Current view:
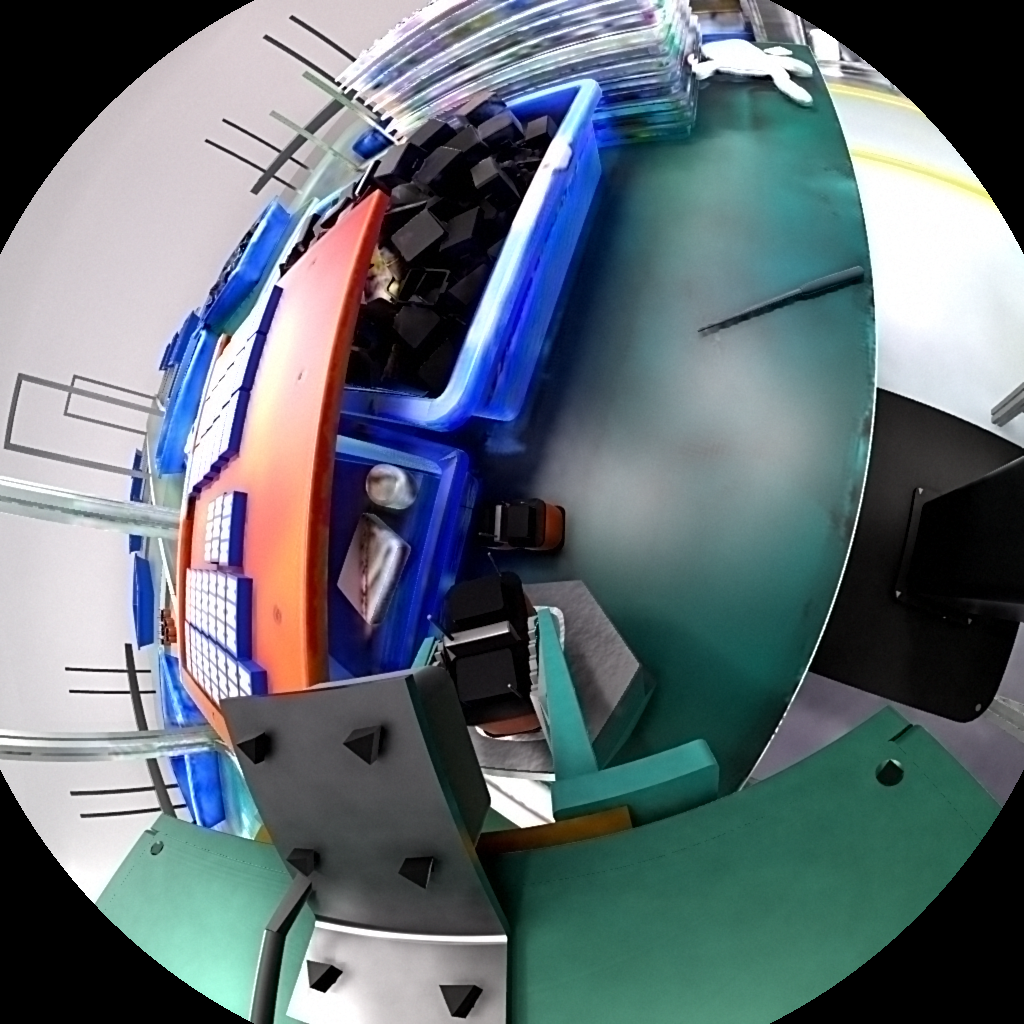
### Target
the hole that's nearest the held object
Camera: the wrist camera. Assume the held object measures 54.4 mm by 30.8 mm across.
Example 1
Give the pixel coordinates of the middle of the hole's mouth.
(520, 669)

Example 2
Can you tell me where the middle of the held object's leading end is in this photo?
(511, 669)

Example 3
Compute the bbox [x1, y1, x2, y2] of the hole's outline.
[479, 612, 560, 733]

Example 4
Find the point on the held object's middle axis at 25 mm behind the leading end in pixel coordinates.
(492, 648)

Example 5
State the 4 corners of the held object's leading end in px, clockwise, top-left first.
(470, 620), (535, 603), (561, 724), (485, 740)

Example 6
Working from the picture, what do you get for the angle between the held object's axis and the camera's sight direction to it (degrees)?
23

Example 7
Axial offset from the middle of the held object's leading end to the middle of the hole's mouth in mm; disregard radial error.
11.5 mm

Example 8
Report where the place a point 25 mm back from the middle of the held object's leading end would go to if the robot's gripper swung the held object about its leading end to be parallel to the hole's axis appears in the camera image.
(488, 645)

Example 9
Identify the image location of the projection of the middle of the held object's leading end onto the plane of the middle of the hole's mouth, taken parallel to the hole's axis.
(520, 678)

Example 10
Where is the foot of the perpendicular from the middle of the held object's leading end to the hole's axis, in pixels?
(512, 660)

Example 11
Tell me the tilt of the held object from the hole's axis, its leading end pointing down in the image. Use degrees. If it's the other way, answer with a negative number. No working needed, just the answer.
-3

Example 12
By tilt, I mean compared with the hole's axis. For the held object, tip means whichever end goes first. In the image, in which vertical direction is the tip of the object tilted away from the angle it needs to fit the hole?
Up

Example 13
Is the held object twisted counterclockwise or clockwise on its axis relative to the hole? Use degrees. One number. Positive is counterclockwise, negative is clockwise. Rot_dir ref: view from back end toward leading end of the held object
15

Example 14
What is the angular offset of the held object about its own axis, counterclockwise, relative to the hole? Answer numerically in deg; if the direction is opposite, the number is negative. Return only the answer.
15

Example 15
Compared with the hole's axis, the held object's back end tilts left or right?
right

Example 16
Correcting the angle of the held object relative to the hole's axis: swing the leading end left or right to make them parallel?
right

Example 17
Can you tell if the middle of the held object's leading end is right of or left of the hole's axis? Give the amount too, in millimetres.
0.3 mm left

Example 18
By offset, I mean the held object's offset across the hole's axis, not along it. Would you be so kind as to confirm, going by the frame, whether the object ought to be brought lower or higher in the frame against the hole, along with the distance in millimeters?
Higher, 4.1 mm

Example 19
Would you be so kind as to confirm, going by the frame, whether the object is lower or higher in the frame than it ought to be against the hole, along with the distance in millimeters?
Lower, 4.1 mm
